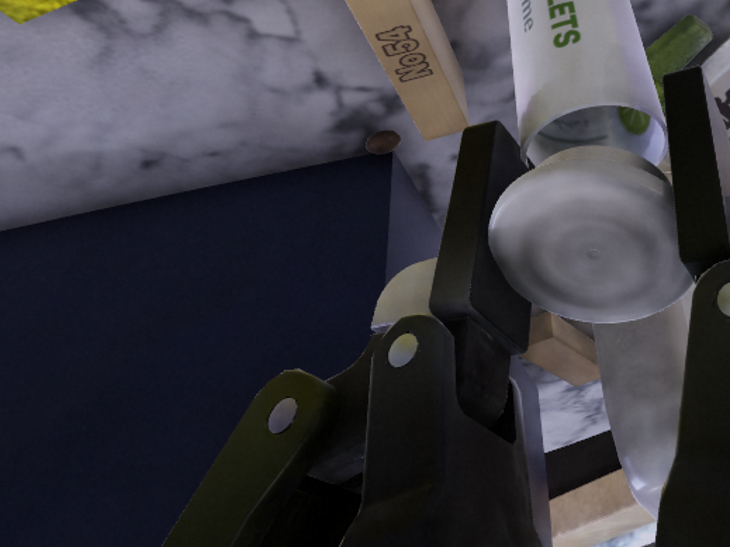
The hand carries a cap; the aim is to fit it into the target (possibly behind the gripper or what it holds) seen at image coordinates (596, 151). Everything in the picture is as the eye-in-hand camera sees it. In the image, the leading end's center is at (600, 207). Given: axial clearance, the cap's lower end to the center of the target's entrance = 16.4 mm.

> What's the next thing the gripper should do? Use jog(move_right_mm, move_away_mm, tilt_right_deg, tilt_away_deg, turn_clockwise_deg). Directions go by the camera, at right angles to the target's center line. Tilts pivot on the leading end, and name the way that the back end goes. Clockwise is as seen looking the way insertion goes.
jog(1.2, 5.9, 13, 16, 0)
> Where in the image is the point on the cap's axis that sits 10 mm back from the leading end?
(594, 250)
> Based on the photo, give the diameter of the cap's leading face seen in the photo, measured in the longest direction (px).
156
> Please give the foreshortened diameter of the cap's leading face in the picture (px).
115
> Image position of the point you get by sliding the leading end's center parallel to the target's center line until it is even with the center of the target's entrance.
(586, 134)
